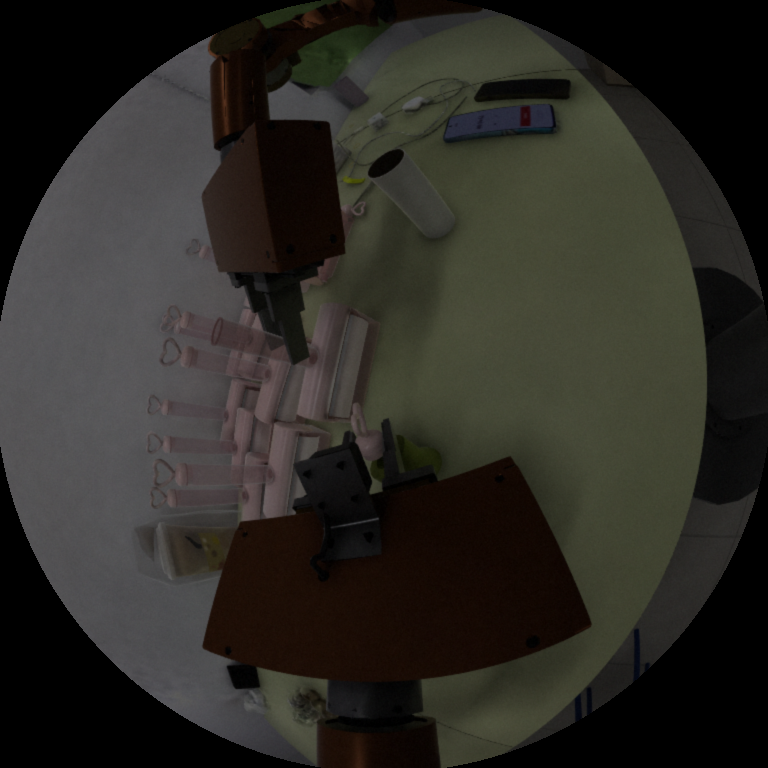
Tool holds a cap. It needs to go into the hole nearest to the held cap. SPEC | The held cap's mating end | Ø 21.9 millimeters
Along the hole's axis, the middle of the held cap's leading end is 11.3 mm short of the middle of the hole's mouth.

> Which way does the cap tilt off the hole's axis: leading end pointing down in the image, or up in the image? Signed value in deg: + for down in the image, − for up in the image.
22.1

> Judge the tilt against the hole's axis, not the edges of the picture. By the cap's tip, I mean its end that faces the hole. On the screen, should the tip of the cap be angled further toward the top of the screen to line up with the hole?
Yes

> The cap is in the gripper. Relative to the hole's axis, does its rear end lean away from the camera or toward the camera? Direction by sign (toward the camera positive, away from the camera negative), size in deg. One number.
16.8

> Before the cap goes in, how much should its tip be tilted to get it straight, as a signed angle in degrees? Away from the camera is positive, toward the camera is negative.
-16.8°

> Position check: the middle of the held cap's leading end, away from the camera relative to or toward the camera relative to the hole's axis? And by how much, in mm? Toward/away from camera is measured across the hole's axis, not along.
toward, 2 mm

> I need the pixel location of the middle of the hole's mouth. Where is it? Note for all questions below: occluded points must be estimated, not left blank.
[386, 456]

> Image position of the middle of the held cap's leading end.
[374, 451]

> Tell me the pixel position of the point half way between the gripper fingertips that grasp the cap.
[370, 433]

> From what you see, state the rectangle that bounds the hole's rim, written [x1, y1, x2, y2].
[376, 443, 397, 469]

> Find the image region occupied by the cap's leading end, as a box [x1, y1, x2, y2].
[363, 443, 386, 460]

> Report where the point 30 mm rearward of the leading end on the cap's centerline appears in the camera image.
[358, 421]

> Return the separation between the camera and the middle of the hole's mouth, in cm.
20.8 cm

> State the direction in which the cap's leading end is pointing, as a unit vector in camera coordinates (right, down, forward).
[0.35, 0.83, 0.43]

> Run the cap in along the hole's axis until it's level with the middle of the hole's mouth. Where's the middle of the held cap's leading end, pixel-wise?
[386, 459]
